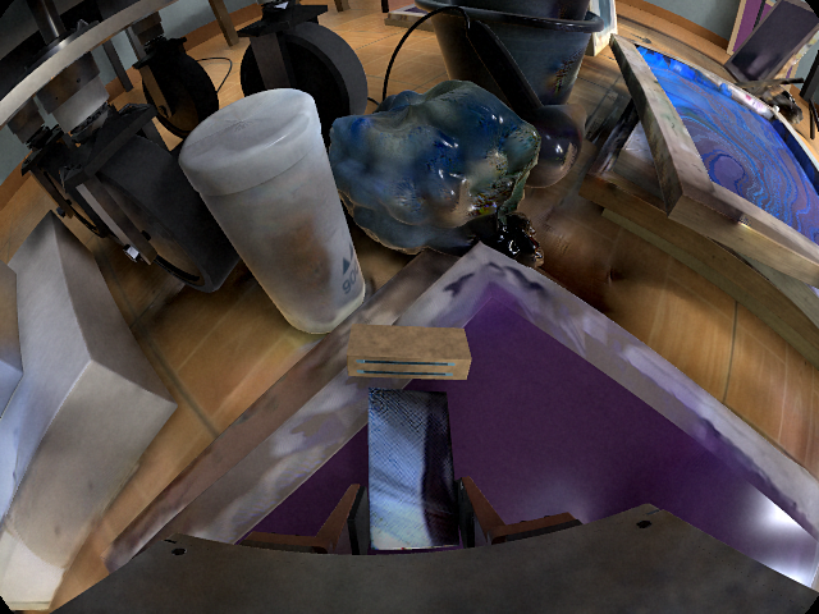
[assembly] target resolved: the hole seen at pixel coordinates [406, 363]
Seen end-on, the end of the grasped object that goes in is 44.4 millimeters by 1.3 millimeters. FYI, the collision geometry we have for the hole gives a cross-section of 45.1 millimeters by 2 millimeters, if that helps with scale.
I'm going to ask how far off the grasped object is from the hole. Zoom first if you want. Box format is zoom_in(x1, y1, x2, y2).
zoom_in(290, 290, 600, 600)
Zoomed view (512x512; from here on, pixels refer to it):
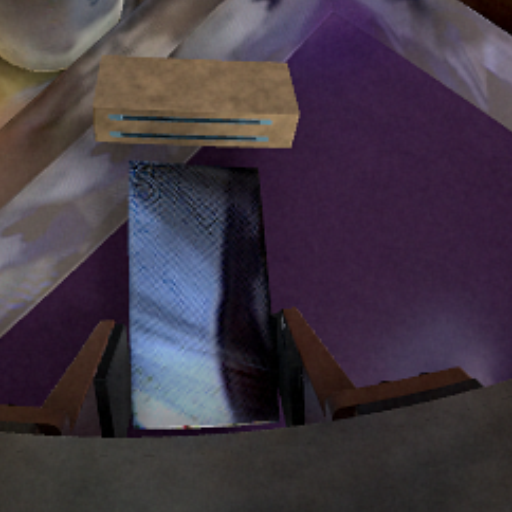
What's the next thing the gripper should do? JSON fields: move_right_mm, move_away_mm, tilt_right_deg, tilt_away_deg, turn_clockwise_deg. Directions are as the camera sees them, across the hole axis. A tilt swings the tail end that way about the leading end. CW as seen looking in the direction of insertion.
{"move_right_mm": -0.6, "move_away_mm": -17.0, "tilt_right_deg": -1, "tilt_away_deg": -12, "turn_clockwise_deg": -4}
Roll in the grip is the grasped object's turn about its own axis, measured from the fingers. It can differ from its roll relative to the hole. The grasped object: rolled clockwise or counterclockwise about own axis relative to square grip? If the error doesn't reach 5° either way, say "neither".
Clockwise
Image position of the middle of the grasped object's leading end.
(194, 163)
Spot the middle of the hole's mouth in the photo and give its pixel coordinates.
(191, 120)
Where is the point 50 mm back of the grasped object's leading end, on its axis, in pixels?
(201, 305)
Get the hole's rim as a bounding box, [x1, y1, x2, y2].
[120, 115, 259, 124]
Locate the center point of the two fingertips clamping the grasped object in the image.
(201, 359)
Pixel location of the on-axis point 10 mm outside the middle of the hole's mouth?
(191, 142)
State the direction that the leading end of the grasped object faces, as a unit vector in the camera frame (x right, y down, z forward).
[-0.05, -0.71, 0.70]
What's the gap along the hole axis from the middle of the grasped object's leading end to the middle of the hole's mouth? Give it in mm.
3.3 mm
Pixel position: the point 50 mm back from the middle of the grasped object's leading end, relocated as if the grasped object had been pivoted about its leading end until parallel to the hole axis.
(198, 292)
